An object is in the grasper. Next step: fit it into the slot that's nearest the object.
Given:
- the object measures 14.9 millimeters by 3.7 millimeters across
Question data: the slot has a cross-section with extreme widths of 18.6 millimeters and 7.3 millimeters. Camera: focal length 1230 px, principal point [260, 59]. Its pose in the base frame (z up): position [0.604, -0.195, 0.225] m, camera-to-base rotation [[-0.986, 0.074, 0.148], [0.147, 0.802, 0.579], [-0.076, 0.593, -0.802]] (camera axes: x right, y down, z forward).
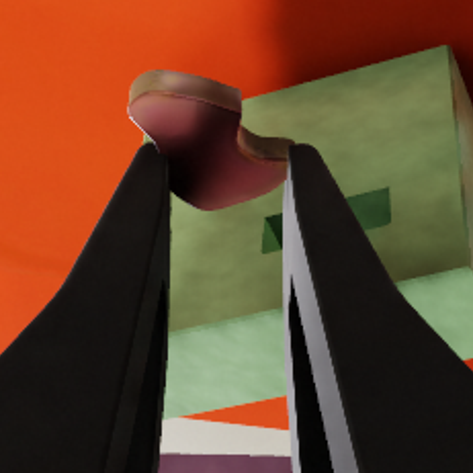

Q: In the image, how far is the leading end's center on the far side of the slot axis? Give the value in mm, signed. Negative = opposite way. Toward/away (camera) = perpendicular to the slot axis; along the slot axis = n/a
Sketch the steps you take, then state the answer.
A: Leading end at [250, 189], slot at [325, 220]
Gap along the axis ≈ 20.8 mm
Pushed straight in, it lands at [312, 305]
Its miss has a component of 69.1 px nearer to the camera
Scale that way ≈ 5.12 px/mm
Offset = 69.1 / 5.12 = 13.5 mm
Answer: -13.5

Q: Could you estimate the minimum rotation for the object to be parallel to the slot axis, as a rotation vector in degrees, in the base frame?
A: [10, 2, -7]

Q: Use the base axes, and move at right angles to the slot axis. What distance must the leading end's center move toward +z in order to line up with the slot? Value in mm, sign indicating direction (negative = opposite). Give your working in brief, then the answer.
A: Move to the right ≈ 6.6 mm, along [-0.91, -0.21, -0.36]
Move further from the camera ≈ 13.5 mm, along [0.35, 0.08, -0.93]
z: 6.6 × -0.36 + 13.5 × -0.93 = -14.9 mm
Answer: -14.9

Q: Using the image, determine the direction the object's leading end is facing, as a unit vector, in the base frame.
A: [-0.34, 0.92, -0.18]

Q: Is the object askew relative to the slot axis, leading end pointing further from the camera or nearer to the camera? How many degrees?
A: 7° further

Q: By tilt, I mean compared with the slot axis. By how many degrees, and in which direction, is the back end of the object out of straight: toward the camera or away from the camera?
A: 7°, toward the camera

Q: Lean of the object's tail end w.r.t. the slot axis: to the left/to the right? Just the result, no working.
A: Left

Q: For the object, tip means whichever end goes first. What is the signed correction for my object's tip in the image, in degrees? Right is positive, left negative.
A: -10°
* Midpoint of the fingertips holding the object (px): [227, 180]
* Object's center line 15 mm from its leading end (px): [183, 115]
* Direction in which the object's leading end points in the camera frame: [0.49, 0.61, 0.63]
